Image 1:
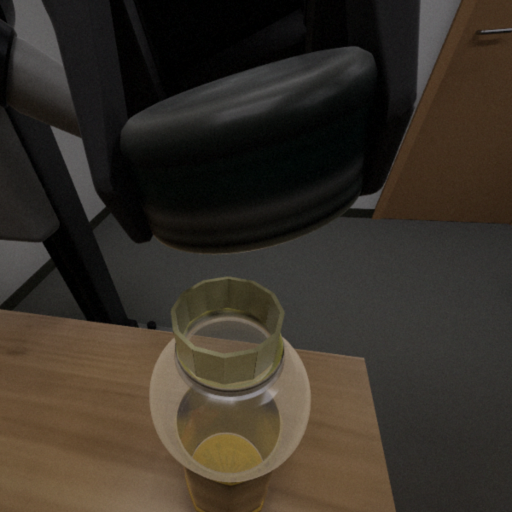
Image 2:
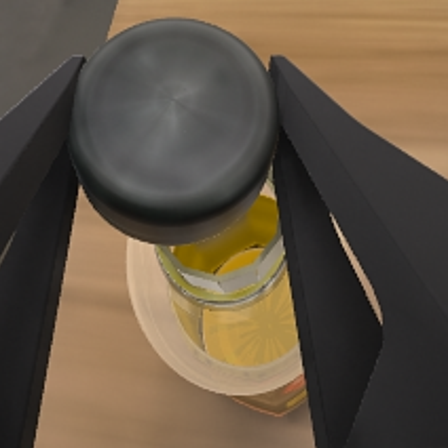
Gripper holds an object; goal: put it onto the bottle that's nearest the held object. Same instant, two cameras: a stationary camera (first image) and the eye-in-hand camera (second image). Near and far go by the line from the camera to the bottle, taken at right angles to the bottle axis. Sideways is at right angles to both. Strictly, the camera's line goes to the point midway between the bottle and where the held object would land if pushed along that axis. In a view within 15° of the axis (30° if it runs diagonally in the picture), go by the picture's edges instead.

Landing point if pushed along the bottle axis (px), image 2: (200, 192)

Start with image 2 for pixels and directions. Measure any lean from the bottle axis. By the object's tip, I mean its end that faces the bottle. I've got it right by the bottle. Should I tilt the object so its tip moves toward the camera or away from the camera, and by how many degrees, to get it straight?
Tip toward the camera, 5°

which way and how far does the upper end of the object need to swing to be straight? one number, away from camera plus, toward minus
+5°
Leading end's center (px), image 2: (174, 137)
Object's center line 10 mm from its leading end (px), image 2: (174, 117)
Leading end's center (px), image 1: (246, 198)
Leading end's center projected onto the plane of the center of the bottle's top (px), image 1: (240, 317)
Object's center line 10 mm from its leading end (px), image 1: (239, 142)

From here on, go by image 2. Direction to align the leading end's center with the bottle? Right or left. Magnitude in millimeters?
2.9 mm right
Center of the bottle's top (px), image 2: (216, 201)

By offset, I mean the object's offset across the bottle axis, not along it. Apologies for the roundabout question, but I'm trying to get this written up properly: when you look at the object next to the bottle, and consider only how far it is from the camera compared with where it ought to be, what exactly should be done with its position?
Move it closer to the camera

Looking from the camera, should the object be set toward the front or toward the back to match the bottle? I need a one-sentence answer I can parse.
It should be set toward the front.
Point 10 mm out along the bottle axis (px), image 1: (226, 286)

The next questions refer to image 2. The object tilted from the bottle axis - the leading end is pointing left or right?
Left

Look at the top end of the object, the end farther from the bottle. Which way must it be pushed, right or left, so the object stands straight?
Left
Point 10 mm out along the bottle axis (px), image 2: (211, 188)
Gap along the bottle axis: 35.4 mm
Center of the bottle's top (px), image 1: (226, 311)

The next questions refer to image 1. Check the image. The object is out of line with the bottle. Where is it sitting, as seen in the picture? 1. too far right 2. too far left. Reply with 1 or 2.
1
